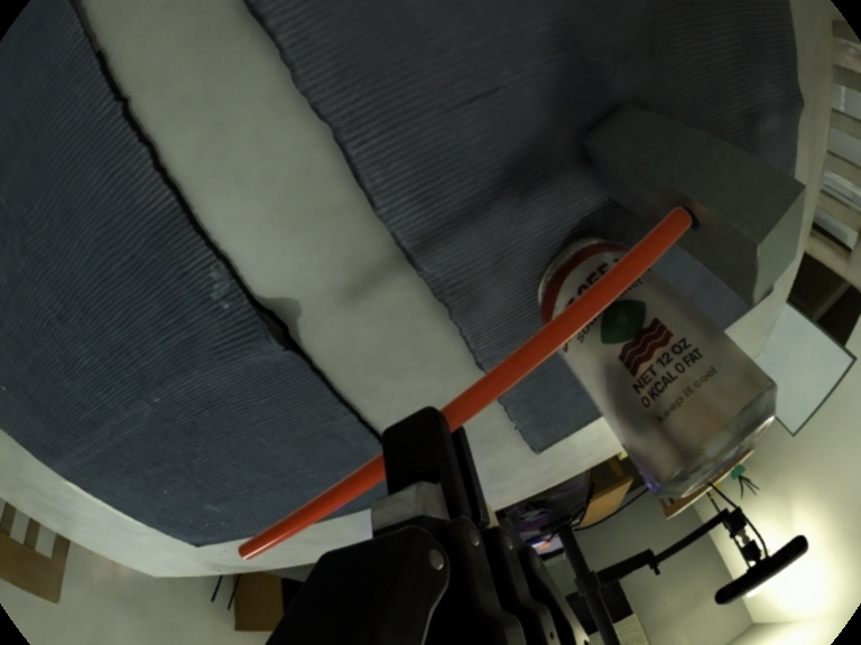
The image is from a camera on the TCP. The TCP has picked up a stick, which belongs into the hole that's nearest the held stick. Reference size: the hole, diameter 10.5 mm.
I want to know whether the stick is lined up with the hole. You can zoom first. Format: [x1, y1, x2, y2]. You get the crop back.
[600, 170, 720, 290]
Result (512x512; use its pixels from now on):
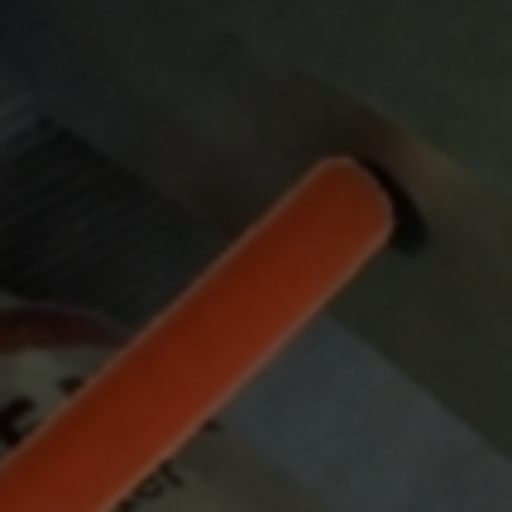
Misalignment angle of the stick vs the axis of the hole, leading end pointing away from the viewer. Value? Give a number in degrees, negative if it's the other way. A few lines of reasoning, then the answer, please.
If it were straight, the stick would be seen about 65° from end-on
It's seen about 55° from end-on
Its back end leans 65 - 55 = 10° toward the viewer, so its leading end points away from the viewer
So: +10
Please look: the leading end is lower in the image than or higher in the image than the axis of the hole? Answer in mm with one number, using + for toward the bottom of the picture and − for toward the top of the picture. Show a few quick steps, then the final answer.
Leading end at (355, 198), hole at (383, 206)
Gap along the axis ≈ 1.9 mm
Pushed straight in, it lands at (369, 184)
Its miss has a component of 25.3 px toward the top of the picture
Scale that way ≈ 12.31 px/mm
Offset = 25.3 / 12.31 = 2.1 mm
So: -2.1
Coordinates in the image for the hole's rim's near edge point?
(402, 188)
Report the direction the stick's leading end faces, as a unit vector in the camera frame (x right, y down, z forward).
[0.76, -0.63, -0.13]
